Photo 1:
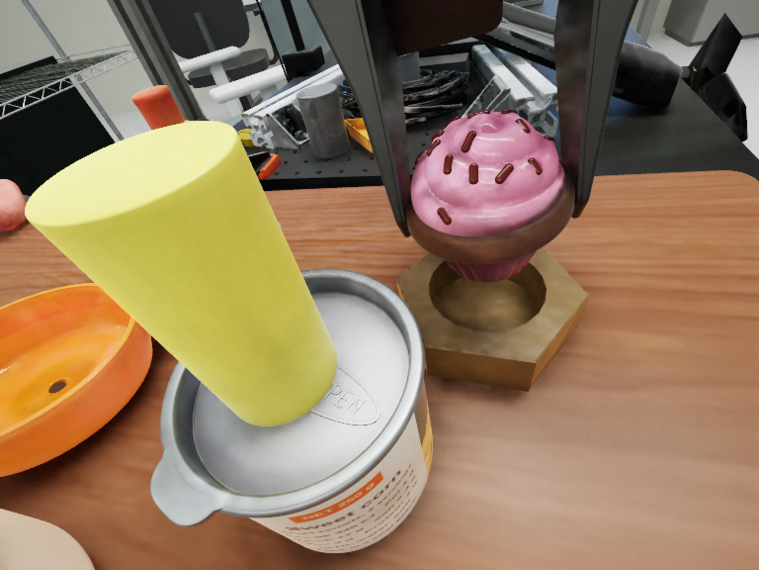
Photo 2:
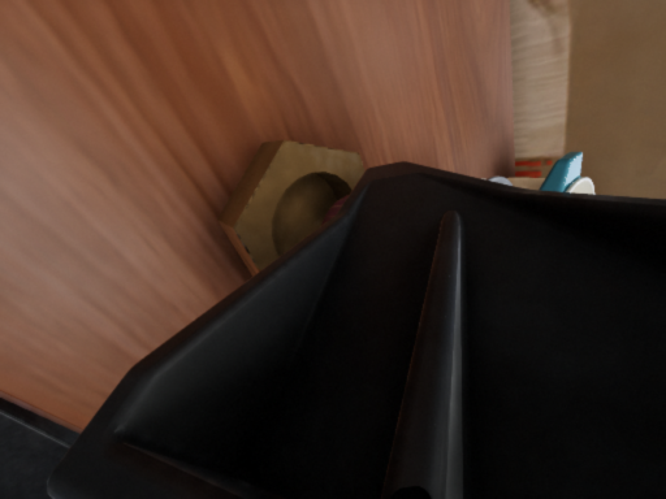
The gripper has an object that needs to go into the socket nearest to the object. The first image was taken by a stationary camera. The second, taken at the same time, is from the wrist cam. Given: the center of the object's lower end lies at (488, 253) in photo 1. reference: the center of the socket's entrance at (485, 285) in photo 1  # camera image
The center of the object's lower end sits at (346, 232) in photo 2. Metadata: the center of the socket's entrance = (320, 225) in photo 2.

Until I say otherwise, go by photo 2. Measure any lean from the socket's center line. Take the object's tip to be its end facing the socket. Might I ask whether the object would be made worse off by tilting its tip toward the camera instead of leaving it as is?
Yes
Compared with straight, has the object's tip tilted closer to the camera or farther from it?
Closer to the camera.
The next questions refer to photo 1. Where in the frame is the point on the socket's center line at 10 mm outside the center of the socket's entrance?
(486, 268)
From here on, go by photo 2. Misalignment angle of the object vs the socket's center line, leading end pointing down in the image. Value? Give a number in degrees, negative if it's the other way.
-0.6
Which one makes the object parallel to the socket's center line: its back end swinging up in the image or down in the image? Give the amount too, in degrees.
0.6° up
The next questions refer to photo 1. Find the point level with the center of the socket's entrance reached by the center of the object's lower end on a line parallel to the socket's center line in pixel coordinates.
(486, 286)
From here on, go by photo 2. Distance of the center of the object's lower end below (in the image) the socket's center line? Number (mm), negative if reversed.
-0.4
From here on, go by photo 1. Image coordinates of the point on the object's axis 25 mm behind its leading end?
(484, 198)
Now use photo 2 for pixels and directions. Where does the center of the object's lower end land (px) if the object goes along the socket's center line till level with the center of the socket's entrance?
(320, 224)
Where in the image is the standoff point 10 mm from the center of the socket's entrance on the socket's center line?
(334, 229)
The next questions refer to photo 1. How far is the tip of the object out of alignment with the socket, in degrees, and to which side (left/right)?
5.7 degrees, right
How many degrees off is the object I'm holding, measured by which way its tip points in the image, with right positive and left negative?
5.7°
